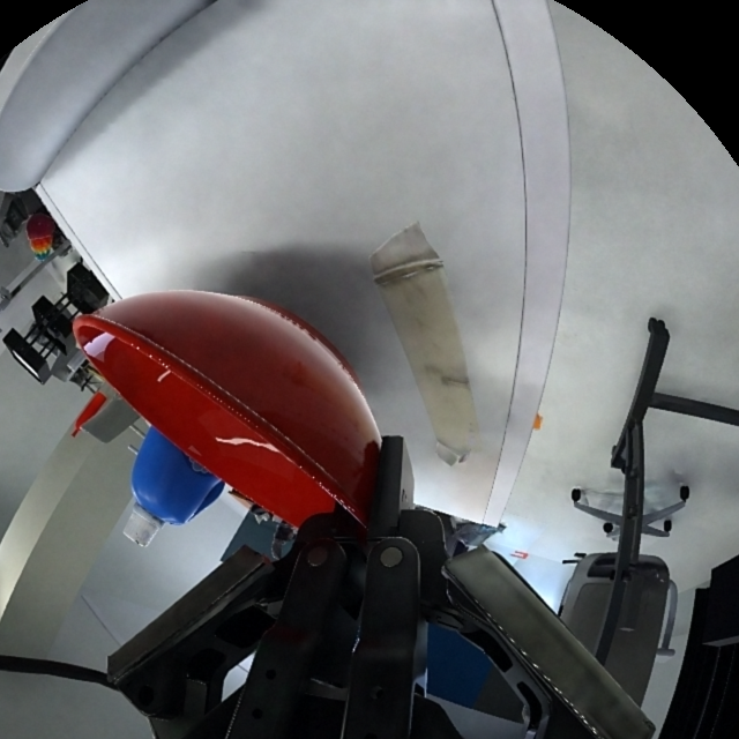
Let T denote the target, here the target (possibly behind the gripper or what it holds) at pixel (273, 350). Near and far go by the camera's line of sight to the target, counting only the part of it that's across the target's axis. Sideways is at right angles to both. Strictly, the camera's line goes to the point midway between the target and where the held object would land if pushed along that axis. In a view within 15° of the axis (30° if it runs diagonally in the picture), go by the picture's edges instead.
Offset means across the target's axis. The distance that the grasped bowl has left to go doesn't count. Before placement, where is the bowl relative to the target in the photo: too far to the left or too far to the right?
It's too far to the right.
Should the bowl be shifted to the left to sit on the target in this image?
Yes
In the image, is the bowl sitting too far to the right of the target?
Yes
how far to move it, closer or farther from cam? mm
farther, 13.3 mm
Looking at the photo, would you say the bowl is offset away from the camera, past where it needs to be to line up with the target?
No
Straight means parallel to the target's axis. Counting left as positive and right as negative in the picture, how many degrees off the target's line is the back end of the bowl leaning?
3°
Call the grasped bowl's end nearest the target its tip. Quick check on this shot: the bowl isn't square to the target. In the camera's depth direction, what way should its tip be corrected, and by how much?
Away from the camera, 5°
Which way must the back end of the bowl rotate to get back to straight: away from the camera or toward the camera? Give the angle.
Toward the camera, 5°
